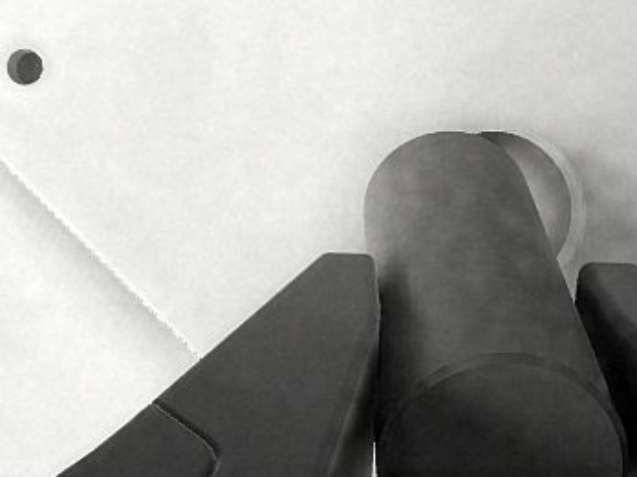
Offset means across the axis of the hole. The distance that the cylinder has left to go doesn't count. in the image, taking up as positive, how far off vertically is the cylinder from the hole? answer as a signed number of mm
+0.8 mm
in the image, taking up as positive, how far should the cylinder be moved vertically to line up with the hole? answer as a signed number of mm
-0.8 mm
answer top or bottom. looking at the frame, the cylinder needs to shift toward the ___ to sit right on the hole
bottom
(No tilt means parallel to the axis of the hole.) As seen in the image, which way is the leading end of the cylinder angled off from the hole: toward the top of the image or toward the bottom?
top
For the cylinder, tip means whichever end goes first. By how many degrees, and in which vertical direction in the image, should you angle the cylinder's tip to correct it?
17° down
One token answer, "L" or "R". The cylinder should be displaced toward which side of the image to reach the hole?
R
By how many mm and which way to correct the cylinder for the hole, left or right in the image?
6.0 mm right
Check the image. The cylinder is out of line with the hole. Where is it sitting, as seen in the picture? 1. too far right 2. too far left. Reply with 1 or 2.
2
